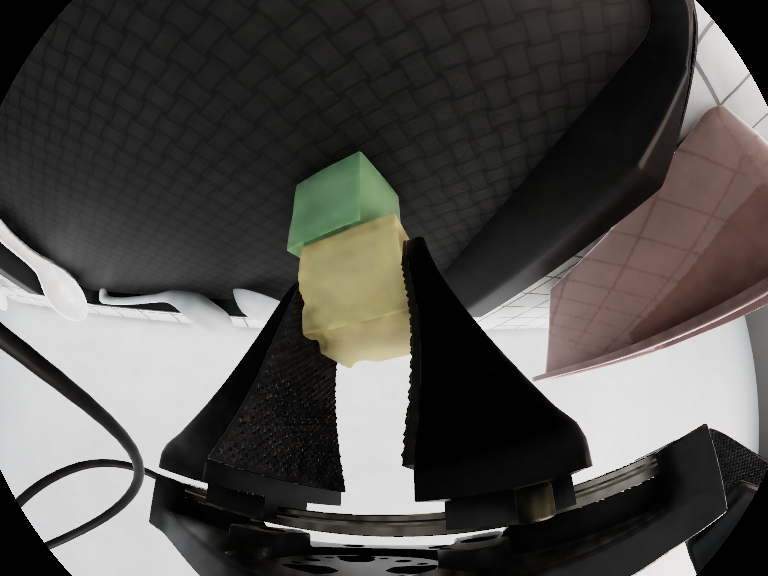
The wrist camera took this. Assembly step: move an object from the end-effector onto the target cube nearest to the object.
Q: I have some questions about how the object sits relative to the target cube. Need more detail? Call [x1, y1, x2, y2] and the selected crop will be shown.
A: [230, 140, 500, 410]
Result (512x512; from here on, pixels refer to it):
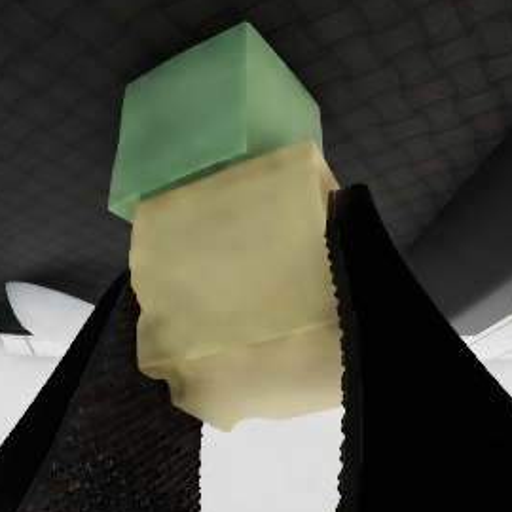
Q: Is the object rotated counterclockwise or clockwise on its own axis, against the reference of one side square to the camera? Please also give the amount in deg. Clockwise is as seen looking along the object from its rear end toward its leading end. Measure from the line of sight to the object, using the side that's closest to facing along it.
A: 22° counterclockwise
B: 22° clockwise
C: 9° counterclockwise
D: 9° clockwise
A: A
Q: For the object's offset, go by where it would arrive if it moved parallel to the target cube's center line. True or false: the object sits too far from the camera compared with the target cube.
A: False
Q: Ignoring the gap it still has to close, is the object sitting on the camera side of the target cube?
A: Yes
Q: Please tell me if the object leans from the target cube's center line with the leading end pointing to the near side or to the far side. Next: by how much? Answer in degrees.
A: Far side, 10°
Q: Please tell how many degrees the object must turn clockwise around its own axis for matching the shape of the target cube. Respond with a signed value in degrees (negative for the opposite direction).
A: -7
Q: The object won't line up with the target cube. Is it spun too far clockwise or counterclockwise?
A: It's spun 7° too far clockwise.
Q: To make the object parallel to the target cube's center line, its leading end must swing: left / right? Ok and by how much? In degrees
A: Right, 1°
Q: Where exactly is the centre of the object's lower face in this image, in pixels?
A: [258, 220]
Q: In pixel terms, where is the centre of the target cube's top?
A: [221, 220]
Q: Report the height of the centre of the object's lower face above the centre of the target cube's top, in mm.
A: 4.0 mm
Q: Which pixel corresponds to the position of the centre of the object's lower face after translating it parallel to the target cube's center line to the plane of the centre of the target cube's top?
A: [258, 203]
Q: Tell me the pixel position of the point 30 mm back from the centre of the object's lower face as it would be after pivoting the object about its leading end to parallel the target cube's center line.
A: [264, 373]
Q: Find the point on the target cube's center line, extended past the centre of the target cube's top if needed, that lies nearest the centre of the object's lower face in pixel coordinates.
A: [221, 237]
